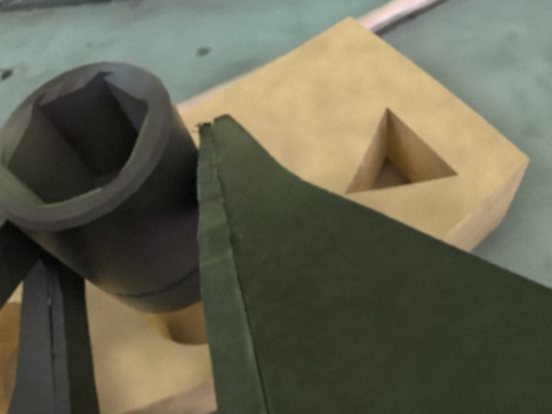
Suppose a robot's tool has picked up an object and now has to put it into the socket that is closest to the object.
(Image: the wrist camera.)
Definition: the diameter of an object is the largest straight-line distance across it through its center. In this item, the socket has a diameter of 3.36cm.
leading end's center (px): (166, 246)
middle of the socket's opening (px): (201, 277)
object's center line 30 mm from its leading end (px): (96, 165)
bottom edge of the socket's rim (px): (206, 344)
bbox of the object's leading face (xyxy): [100, 184, 238, 315]
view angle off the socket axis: 27.2°
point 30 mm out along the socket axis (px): (156, 219)
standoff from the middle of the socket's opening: 0.022 m
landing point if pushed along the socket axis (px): (197, 285)
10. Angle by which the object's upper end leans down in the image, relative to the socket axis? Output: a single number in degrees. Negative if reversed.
2.4
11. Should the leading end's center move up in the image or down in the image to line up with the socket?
up
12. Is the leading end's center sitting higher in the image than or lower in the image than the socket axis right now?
lower
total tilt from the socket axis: 2.4°
